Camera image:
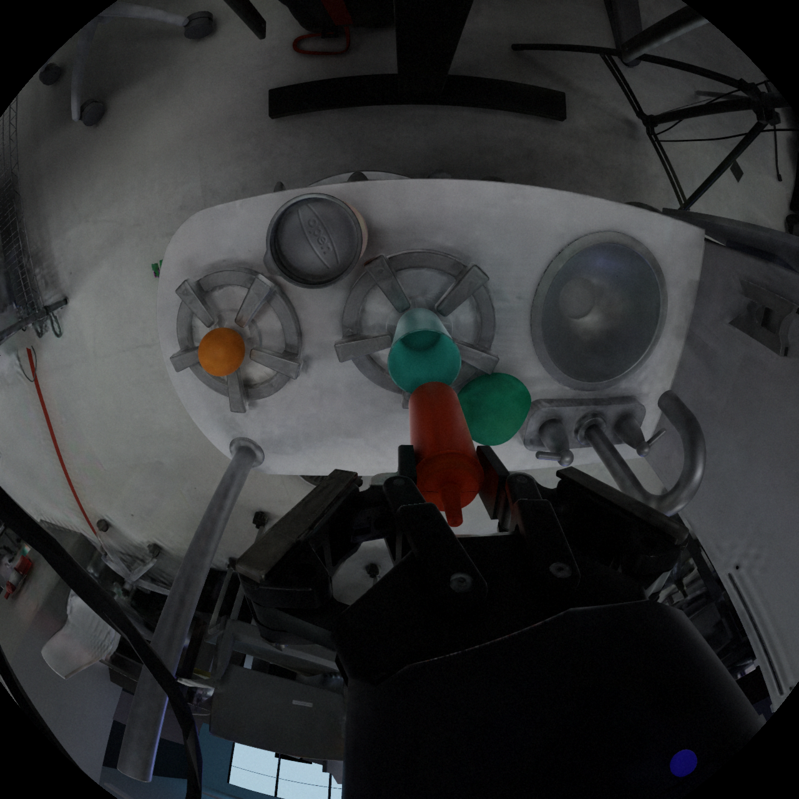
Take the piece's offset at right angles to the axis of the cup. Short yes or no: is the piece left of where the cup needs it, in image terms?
No
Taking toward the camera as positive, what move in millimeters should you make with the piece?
30.4 mm
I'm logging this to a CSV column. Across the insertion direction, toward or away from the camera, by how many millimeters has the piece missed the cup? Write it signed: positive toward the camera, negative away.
-30.4
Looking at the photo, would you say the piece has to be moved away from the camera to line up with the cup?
No
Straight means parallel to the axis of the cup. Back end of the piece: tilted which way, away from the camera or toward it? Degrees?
Toward the camera, 6.7°
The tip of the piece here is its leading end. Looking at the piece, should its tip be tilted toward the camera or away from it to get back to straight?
toward
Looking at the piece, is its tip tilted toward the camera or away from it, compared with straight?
away
